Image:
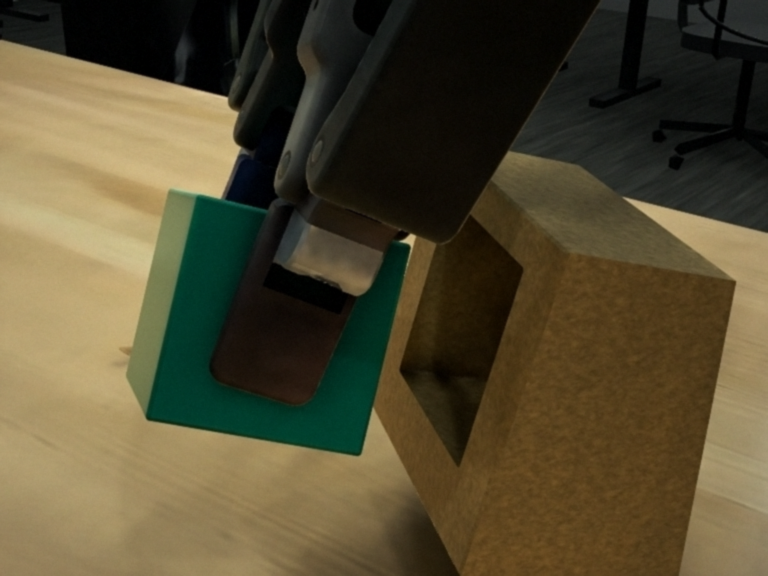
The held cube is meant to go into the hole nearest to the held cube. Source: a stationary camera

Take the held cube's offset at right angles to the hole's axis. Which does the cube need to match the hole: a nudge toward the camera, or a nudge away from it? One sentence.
It needs a nudge toward the camera.
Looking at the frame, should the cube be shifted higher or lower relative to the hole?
Higher
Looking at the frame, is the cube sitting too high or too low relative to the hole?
Too low
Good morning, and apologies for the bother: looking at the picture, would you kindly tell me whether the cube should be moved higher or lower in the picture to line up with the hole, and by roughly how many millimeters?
Higher, by 5.3 mm
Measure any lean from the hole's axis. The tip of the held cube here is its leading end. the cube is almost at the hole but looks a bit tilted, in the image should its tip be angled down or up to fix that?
its tip should be angled up.
